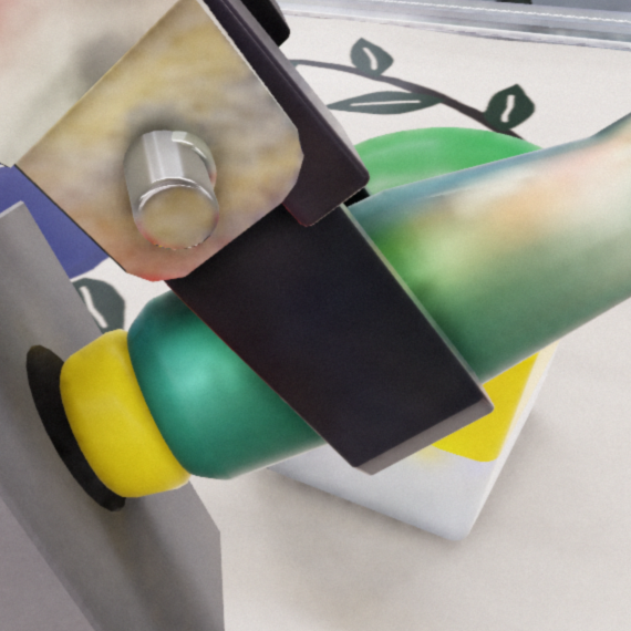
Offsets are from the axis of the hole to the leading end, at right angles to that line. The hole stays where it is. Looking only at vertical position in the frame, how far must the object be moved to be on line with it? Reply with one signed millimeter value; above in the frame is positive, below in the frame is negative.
+2 mm

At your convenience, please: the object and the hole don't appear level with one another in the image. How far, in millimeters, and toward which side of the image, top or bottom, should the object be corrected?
Toward the top, 2 mm

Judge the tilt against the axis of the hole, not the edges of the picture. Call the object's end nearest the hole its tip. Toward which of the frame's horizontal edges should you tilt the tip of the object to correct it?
Toward the bottom edge

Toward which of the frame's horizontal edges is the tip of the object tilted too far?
Toward the top edge

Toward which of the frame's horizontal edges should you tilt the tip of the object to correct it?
Toward the bottom edge

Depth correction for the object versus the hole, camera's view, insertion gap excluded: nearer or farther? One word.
nearer
